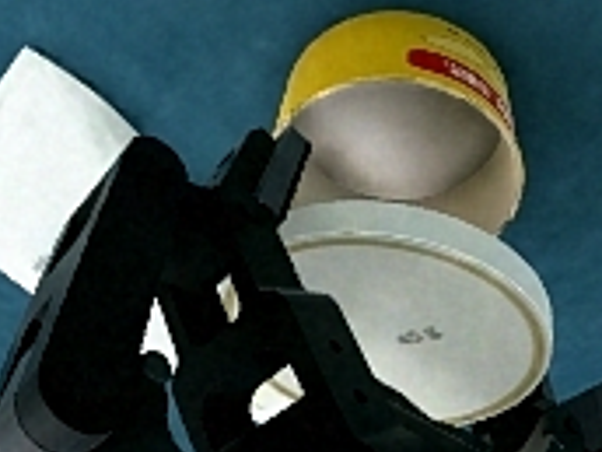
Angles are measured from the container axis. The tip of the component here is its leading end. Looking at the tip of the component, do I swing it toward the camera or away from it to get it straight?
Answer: Away

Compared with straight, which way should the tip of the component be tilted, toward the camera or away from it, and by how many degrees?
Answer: Away from the camera, 2°

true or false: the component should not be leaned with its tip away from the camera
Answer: false

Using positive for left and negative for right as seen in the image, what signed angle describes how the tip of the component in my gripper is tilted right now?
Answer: -6°

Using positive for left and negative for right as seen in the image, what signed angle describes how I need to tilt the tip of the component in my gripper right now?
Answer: 6°
